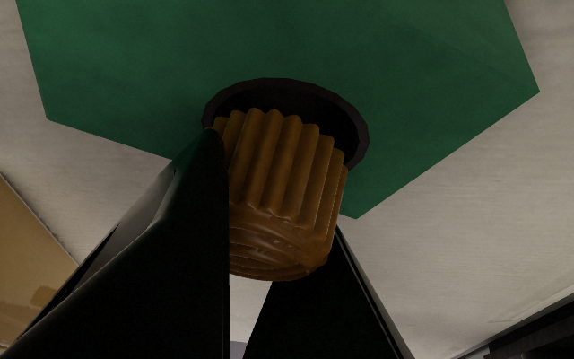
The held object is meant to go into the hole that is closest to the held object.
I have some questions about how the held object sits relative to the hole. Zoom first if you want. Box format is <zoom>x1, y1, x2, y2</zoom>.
<zoom>130, 60, 400, 330</zoom>
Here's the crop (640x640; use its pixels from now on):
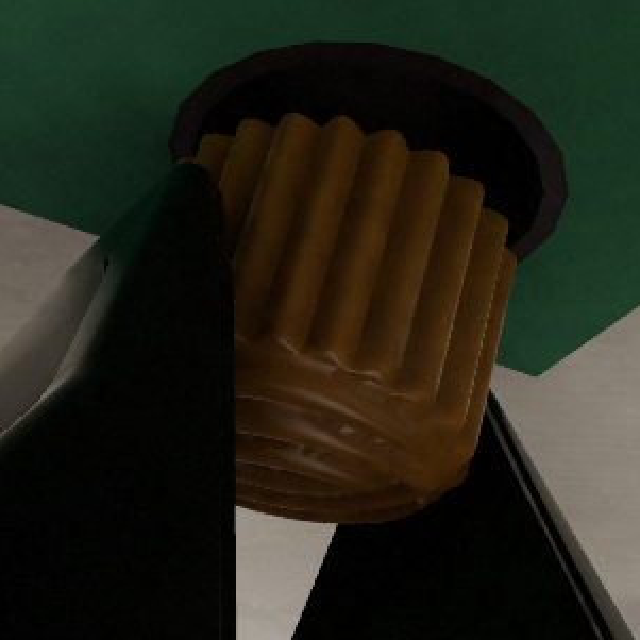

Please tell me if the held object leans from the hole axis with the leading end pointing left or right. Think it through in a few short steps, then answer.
Leading end at (339, 242)
20 mm back along its center line: (279, 445)
If it were straight, that would be at (299, 462)
The difference has a component of 22.5 px left
At about 14.01 px/mm, that's 22.5 / 14.01 = 1.6 mm
Its back end leans asin(1.6 / 20) = 5° that way, so its leading end points right
=> Right

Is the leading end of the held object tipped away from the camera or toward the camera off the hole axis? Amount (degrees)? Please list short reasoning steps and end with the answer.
Leading end at (339, 242)
20 mm back along its center line: (279, 445)
If it were straight, that would be at (299, 462)
The difference has a component of 11.2 px toward the camera
At about 5.09 px/mm, that's 11.2 / 5.09 = 2.2 mm
Its back end leans asin(2.2 / 20) = 6° that way, so its leading end points away from the camera
=> Away, 6°

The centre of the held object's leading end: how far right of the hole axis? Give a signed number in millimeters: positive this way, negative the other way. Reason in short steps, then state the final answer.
Leading end at (339, 242), hole at (365, 188)
Gap along the axis ≈ 5.9 mm
Pushed straight in, it lands at (348, 189)
Its miss has a component of 17.0 px left
Scale that way ≈ 11.17 px/mm
Offset = 17.0 / 11.17 = 1.5 mm
=> -1.5

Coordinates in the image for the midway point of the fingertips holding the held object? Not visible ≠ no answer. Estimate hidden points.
(234, 405)
